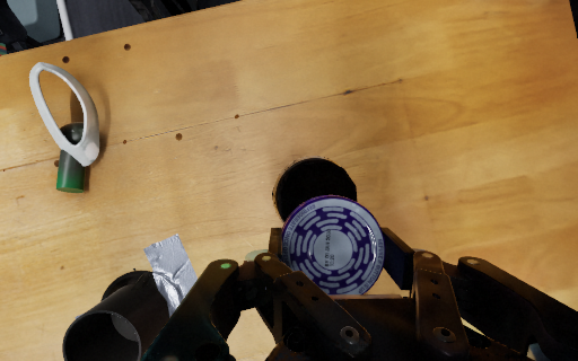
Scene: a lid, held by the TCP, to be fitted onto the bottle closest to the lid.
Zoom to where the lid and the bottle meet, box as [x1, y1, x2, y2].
[170, 71, 460, 361]
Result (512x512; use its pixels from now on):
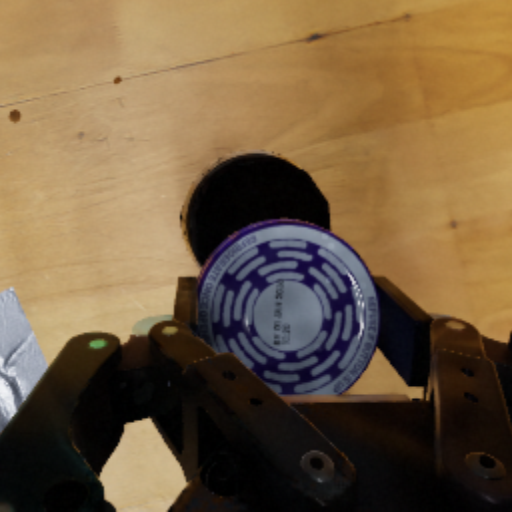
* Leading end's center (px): [283, 310]
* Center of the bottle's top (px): [260, 227]
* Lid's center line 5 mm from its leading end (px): [286, 313]
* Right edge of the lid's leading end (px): [374, 310]
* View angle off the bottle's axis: 8°
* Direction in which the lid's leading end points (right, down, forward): [-0.03, 0.05, 1.00]

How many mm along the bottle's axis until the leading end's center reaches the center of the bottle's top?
Unclear when looking along the axis: roughly 11 to 30 mm. A look from the side would settle it.
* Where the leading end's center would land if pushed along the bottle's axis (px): [274, 295]
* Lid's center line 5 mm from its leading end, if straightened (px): [285, 314]

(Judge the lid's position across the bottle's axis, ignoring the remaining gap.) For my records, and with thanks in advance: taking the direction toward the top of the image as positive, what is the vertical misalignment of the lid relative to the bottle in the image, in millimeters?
-28 mm

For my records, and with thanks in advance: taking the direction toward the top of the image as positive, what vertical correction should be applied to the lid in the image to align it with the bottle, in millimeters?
+28 mm
